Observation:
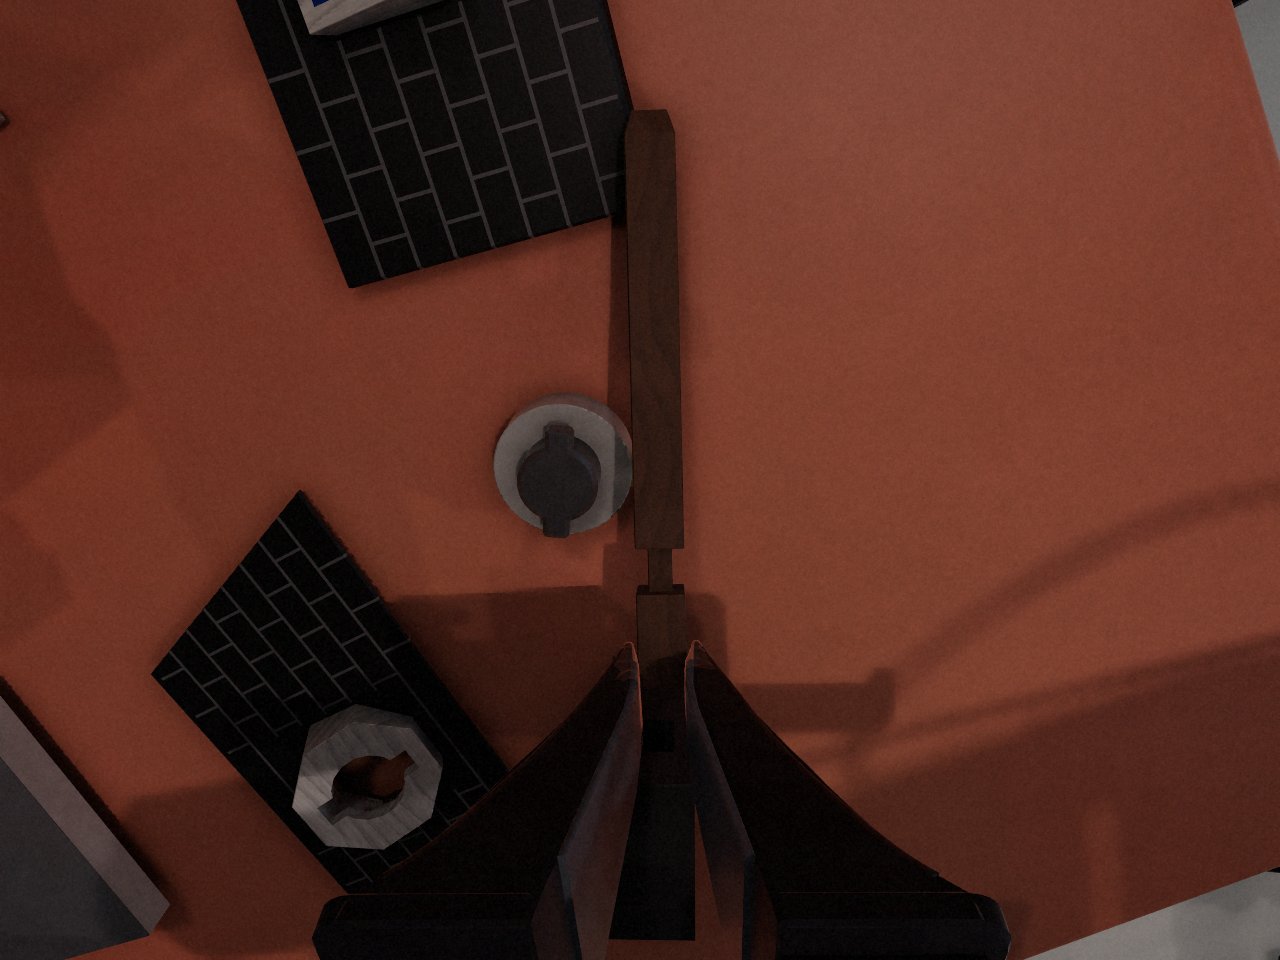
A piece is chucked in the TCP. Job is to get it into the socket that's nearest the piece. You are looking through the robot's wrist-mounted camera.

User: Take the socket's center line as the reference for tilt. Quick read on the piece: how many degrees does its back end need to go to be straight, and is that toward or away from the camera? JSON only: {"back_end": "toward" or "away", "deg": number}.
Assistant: {"back_end": "toward", "deg": 18}

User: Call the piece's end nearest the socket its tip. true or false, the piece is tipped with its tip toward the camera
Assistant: true

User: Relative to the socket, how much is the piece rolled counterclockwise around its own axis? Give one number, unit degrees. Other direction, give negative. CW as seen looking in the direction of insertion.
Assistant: +1

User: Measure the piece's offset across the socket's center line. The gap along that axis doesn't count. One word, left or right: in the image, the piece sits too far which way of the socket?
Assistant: right

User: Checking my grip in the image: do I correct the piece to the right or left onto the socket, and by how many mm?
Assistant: Left, 3.1 mm

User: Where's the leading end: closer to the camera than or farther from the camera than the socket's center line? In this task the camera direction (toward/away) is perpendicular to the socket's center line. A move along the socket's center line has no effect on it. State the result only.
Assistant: Closer
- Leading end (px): [663, 681]
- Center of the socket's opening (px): [650, 735]
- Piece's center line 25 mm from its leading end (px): [660, 563]
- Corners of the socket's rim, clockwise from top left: [628, 720], [674, 720], [674, 751], [625, 751]
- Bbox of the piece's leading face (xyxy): [638, 673, 687, 689]
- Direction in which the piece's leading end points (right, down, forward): [0.03, 1.00, 0.07]
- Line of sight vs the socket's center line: 51°
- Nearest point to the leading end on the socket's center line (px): [648, 656]
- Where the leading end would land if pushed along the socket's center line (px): [664, 763]
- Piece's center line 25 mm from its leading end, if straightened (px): [660, 575]
